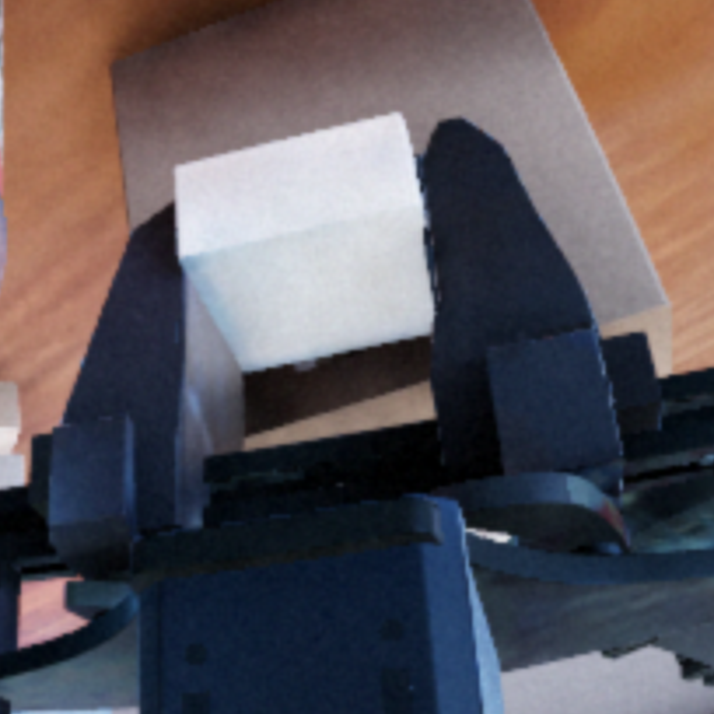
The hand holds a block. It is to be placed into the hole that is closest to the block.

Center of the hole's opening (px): (387, 293)
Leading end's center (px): (340, 307)
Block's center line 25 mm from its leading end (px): (299, 203)
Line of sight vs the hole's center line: 34°
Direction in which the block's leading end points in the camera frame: [0.28, 0.52, 0.81]
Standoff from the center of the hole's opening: 2.1 mm
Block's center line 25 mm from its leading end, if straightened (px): (289, 209)
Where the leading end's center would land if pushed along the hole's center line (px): (344, 314)

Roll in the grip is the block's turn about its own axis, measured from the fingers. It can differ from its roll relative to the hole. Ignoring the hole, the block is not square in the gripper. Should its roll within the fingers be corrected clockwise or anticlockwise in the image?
Clockwise

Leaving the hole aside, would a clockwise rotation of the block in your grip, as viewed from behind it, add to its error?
No

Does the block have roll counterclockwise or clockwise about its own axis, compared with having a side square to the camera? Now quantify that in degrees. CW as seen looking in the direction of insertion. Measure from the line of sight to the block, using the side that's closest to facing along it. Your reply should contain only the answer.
Clockwise, 11°

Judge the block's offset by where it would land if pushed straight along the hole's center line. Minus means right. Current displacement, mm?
7.1 mm

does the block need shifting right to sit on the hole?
yes

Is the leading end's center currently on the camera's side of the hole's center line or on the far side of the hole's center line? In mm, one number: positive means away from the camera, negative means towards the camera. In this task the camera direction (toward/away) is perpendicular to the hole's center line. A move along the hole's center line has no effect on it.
0.0

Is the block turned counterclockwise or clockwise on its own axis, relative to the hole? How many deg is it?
Clockwise, 5°

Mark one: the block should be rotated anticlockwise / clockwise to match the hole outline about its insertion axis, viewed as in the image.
anticlockwise
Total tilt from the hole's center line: 3°
